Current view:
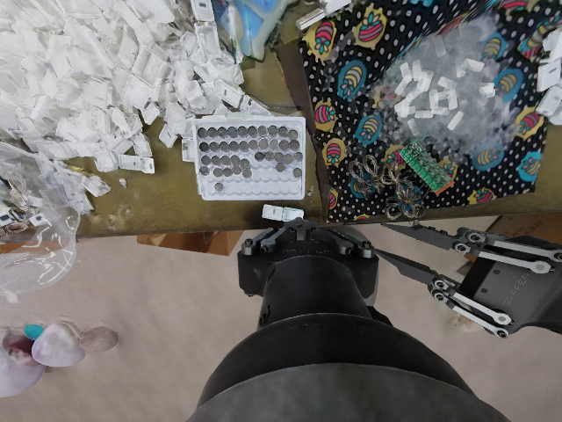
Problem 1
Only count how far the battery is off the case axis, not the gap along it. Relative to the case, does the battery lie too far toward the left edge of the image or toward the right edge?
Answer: It lies too far toward the right edge.

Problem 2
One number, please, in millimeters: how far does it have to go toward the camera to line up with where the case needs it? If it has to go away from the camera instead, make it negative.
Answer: +3 mm

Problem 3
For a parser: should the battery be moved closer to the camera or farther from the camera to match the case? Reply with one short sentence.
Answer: It should be moved closer to the camera.
